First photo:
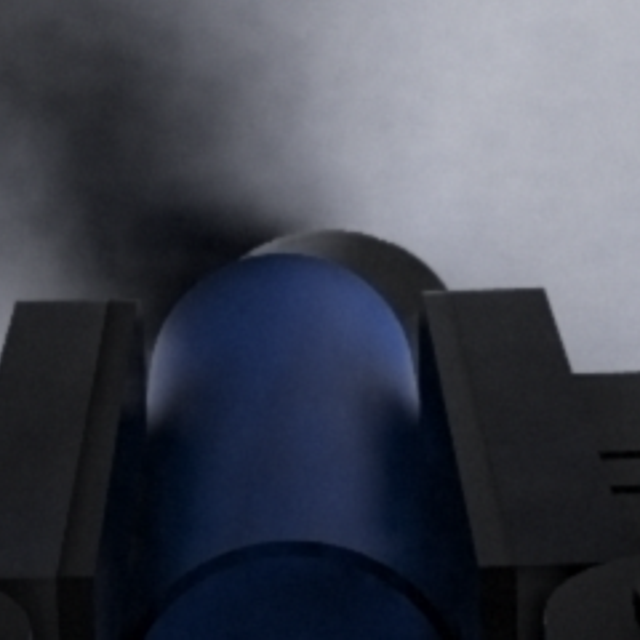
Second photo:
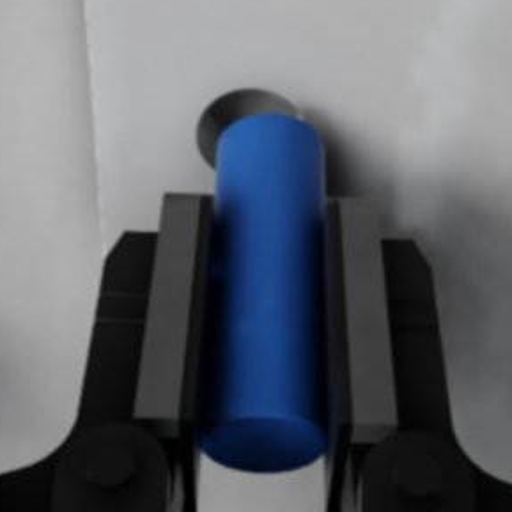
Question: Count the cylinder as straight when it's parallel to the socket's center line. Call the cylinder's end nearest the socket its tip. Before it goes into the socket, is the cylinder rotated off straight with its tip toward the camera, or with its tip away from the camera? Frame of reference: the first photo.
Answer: It's rotated with its tip away from the camera.

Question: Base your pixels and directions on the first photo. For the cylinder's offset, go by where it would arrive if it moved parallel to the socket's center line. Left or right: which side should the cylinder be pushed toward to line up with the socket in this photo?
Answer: right

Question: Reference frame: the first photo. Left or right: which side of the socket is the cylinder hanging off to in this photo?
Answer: left

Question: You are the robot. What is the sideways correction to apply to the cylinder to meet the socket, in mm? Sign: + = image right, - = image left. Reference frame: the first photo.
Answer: +3.0 mm
